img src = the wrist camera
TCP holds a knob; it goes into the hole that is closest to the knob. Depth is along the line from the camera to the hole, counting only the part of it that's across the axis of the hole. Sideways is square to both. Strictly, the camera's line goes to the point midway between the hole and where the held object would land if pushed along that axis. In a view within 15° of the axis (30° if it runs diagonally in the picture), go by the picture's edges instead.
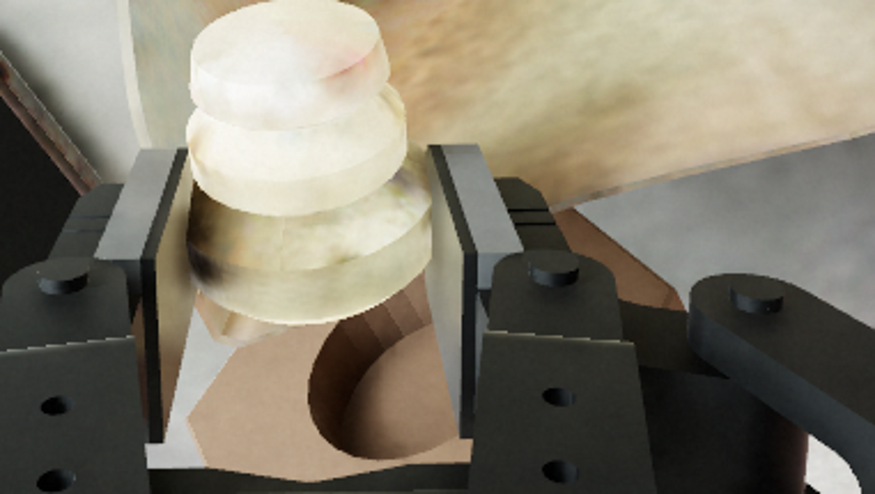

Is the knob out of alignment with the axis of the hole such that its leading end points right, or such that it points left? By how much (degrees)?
Left, 21°
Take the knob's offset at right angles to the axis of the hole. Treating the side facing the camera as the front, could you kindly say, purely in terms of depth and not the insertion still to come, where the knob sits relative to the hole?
In front of it
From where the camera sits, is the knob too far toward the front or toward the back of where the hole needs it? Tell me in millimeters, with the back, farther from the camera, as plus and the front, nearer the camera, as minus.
-21.3 mm
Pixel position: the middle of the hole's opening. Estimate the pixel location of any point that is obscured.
(411, 357)
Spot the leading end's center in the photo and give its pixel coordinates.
(312, 257)
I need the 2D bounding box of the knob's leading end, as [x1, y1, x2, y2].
[203, 193, 421, 333]
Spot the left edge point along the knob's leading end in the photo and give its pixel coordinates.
(207, 291)
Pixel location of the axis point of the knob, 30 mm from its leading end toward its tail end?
(289, 70)
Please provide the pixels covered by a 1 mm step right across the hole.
5.8
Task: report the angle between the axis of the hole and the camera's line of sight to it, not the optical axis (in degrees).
47°
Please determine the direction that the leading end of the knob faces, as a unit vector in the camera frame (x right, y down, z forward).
[0.10, 0.90, 0.42]
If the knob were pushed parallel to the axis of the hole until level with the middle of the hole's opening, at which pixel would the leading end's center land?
(440, 453)
